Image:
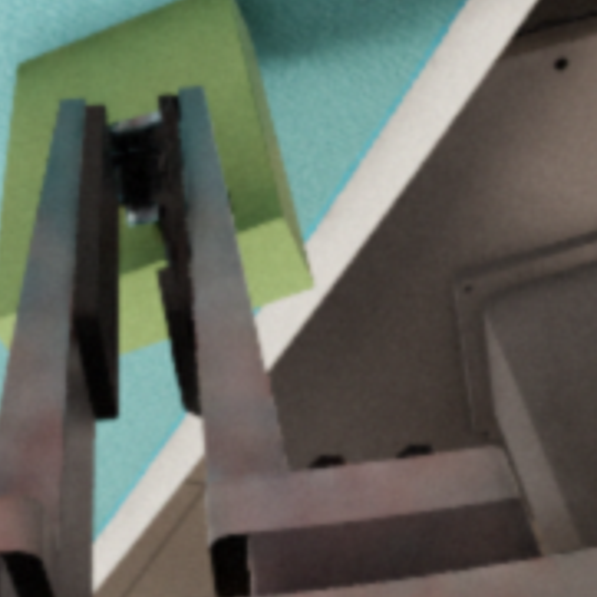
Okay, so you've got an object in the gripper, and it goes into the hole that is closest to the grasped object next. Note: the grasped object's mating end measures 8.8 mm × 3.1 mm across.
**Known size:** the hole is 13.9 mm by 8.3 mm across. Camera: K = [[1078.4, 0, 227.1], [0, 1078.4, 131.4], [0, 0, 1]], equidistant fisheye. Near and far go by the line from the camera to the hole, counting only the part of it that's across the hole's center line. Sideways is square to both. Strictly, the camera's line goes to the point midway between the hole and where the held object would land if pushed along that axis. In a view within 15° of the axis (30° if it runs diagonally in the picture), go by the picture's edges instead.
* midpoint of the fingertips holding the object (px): (138, 151)
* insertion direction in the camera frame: [0.36, 0.76, 0.55]
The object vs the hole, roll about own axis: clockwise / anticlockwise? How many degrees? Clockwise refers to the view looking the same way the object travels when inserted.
4.3° anticlockwise
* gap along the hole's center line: 5 mm
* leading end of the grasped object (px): (151, 218)
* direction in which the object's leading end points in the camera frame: [0.19, 0.81, 0.56]
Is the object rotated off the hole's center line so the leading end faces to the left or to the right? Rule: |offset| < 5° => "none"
left
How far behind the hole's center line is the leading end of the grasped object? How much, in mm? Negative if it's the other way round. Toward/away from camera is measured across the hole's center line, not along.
-2
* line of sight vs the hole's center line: 53.6°
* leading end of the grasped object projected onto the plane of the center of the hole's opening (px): (165, 242)
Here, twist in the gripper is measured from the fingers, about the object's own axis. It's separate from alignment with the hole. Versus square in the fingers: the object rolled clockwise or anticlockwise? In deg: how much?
6.0° anticlockwise
